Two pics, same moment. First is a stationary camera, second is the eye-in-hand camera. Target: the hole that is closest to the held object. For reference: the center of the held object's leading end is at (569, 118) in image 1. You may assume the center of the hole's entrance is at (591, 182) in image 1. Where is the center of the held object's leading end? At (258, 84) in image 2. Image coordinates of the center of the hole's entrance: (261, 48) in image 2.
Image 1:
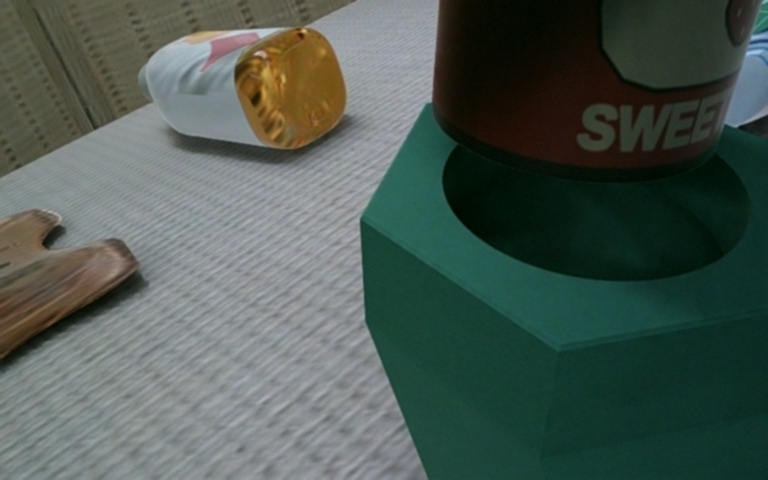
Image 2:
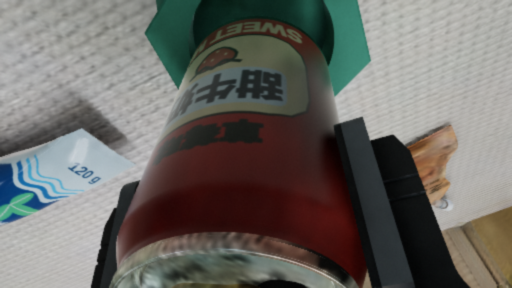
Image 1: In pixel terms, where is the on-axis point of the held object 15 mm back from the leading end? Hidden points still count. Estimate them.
(584, 40)

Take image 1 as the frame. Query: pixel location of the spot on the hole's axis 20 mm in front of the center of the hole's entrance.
(609, 82)

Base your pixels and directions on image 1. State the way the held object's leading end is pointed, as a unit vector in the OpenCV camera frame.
[-0.04, 0.84, 0.55]

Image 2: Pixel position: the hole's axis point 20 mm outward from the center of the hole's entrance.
(264, 70)

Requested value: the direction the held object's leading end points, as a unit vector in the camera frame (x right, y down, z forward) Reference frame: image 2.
[0.06, -0.64, 0.76]

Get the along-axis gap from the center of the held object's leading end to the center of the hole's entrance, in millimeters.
7.0

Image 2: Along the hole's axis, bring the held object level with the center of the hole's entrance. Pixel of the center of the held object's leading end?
(258, 76)

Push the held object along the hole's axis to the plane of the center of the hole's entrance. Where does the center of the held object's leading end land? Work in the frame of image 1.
(565, 150)

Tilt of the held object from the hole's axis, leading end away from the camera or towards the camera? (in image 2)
Towards

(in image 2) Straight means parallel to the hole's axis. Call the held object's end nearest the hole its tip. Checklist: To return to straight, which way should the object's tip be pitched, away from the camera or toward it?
The tip should be pitched 3° away from the camera.

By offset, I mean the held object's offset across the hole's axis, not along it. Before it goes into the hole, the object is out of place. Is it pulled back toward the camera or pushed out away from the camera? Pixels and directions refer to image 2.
Pushed out

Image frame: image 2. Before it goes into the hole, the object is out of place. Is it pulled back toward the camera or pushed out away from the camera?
Pushed out

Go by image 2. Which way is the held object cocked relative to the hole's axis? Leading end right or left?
Right
